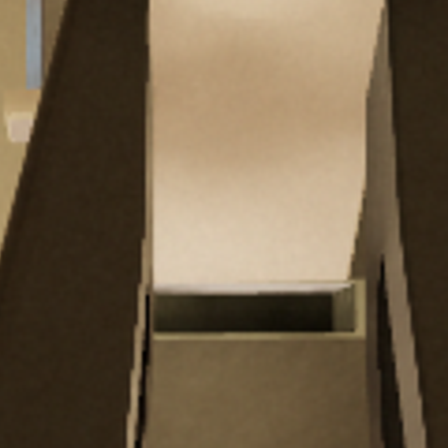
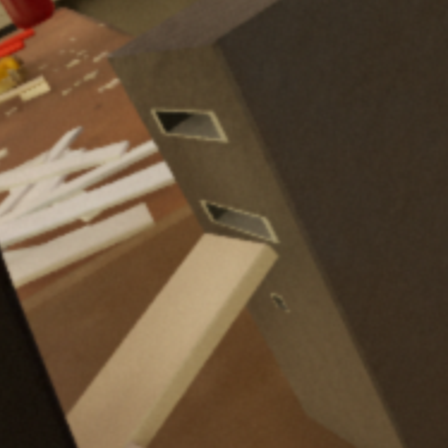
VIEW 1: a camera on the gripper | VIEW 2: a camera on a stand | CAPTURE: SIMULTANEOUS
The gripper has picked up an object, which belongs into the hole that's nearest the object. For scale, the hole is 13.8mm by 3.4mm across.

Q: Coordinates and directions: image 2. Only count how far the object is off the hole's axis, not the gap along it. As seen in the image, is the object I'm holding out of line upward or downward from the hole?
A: downward
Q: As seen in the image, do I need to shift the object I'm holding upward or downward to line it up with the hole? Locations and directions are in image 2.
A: upward
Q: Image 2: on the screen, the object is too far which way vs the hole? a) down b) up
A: a
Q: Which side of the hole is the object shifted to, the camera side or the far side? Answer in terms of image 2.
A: The far side, 1.1 mm.
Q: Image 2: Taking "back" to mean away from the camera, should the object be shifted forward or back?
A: forward
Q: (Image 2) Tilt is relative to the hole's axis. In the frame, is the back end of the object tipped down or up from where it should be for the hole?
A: down
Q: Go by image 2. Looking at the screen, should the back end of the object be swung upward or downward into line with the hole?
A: upward
